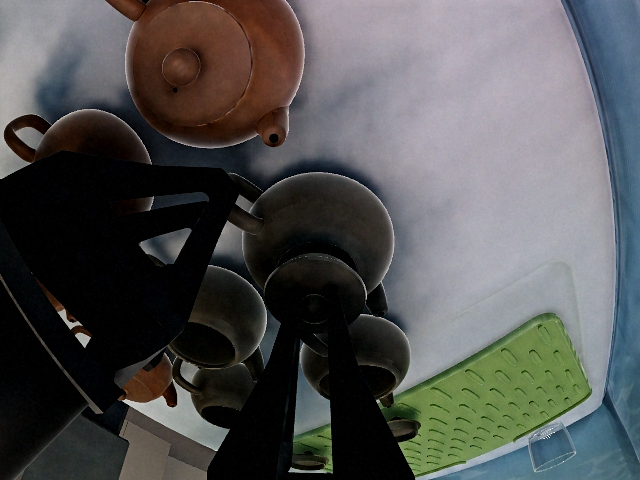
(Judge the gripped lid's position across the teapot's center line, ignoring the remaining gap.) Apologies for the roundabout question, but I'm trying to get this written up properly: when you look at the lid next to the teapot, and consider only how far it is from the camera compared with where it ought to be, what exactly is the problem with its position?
It's too close to the camera
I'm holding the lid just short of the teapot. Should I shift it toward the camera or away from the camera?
I should shift it away from the camera.
